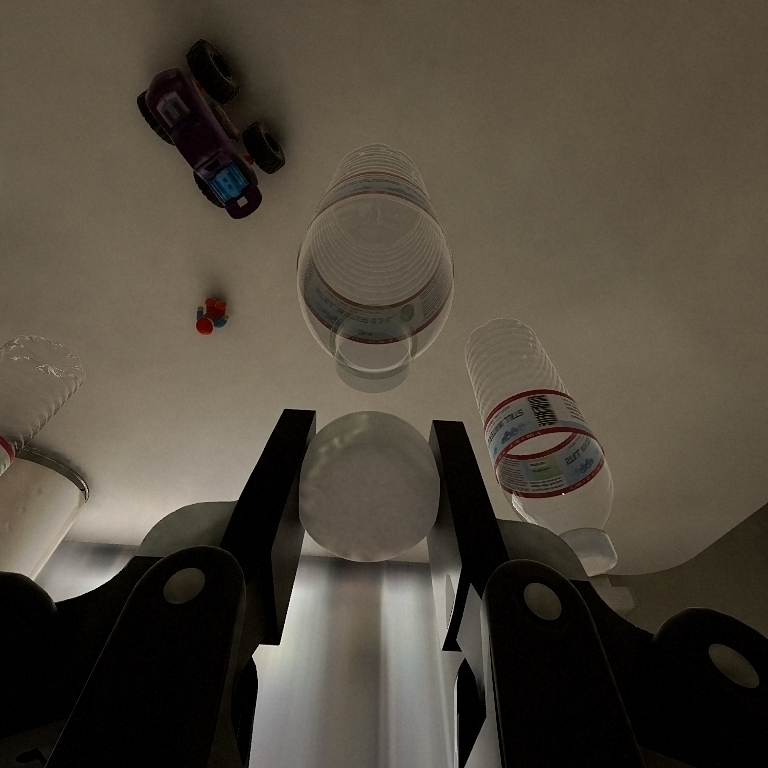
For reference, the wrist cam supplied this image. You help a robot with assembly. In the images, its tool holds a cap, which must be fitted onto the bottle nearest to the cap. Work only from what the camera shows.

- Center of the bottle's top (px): (372, 364)
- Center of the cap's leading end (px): (369, 473)
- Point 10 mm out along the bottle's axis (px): (371, 386)
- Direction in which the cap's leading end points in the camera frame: [-0.02, -0.23, 0.97]
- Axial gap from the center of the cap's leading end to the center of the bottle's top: 38.5 mm
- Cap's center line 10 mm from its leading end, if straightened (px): (367, 515)
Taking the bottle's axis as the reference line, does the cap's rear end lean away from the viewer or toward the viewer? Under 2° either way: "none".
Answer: Toward
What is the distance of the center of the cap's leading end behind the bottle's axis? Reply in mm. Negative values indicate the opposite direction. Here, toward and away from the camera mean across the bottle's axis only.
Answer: 0.5
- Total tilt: 26°
